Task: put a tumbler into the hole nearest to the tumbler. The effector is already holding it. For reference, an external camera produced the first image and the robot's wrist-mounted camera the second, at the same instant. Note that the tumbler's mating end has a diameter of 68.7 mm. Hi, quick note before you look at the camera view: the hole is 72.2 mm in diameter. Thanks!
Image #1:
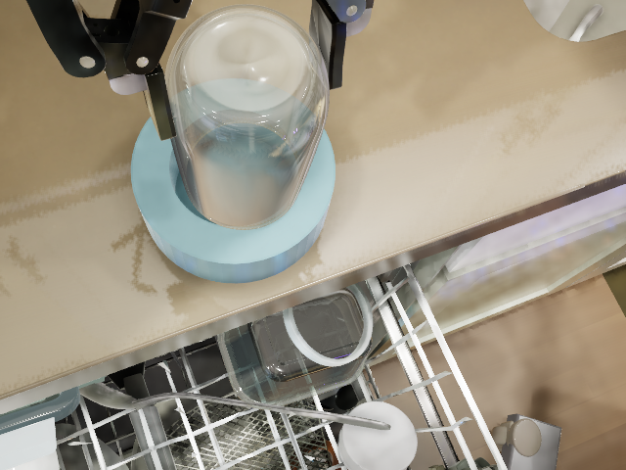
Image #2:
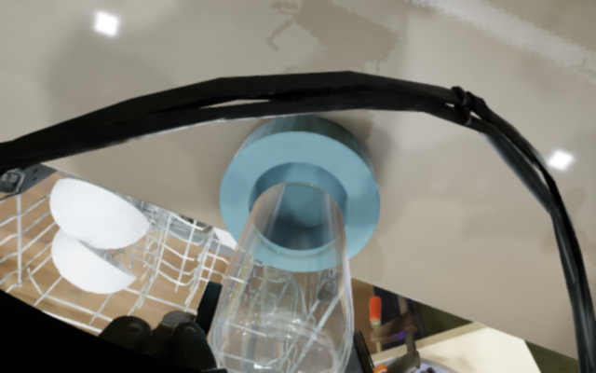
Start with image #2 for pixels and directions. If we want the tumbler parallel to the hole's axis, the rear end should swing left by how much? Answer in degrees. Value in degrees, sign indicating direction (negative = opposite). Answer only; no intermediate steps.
+0.5
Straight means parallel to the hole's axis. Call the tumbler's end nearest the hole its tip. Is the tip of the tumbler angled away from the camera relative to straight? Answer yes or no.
no
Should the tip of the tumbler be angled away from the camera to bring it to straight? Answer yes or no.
yes
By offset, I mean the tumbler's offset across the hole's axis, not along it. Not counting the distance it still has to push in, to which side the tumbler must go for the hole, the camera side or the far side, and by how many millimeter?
To the camera side, 8.2 mm.
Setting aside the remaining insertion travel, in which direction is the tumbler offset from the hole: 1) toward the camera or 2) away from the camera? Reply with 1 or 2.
2
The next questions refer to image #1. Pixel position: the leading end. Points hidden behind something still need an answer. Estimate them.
[243, 174]
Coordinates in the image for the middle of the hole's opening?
[234, 166]
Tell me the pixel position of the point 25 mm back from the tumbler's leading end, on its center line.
[244, 155]
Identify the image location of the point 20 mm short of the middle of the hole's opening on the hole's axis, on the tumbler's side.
[233, 150]
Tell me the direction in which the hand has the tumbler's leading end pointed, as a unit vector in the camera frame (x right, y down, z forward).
[-0.12, 0.30, 0.95]
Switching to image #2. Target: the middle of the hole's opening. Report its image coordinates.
[298, 208]
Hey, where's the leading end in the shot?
[297, 221]
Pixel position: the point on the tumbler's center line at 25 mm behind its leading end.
[293, 243]
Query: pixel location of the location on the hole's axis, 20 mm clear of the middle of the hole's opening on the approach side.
[296, 224]
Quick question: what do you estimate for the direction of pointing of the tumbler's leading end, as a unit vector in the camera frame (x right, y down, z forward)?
[0.08, -0.49, 0.87]
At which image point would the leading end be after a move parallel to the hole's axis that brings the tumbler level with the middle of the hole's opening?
[297, 218]
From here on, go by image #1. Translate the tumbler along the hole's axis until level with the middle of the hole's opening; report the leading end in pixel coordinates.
[243, 176]
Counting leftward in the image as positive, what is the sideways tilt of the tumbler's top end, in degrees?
-1.9°
